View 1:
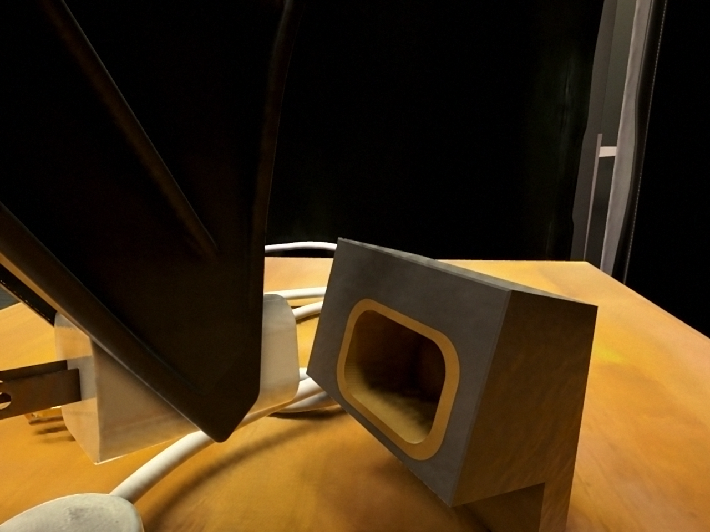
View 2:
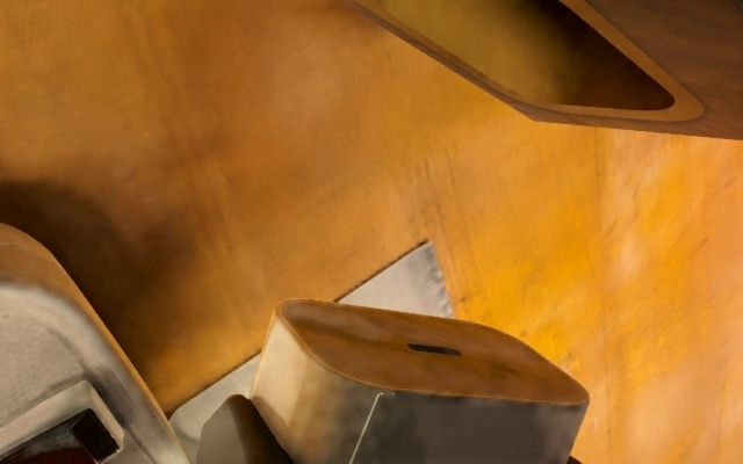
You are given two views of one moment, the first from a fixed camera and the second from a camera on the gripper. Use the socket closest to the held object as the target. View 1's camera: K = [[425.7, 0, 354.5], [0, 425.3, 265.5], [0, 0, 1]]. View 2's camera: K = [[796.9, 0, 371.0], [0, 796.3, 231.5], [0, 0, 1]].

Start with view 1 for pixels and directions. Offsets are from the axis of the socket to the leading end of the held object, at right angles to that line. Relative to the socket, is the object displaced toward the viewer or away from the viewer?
Away from the viewer
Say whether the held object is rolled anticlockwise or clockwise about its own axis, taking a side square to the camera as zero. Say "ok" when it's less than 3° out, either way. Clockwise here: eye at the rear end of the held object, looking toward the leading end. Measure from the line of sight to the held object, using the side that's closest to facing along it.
clockwise
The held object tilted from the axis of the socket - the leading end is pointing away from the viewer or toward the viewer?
away
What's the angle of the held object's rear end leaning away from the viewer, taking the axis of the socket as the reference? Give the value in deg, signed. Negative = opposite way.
-5.5
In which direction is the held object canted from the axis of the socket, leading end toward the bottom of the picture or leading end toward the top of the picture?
up
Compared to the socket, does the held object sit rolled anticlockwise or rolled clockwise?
anticlockwise
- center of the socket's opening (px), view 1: (387, 370)
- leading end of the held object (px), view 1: (253, 342)
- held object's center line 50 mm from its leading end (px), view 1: (21, 389)
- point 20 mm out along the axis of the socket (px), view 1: (336, 369)
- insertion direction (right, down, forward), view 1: [0.81, 0.14, 0.58]
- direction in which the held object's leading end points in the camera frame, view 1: [0.73, -0.06, 0.68]
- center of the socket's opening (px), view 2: (527, 52)
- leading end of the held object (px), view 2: (434, 349)
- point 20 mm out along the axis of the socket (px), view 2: (487, 183)
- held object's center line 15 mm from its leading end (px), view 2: (401, 448)
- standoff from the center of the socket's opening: 44.4 mm
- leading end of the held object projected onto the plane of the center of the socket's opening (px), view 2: (531, 34)
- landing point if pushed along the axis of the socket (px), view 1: (380, 347)
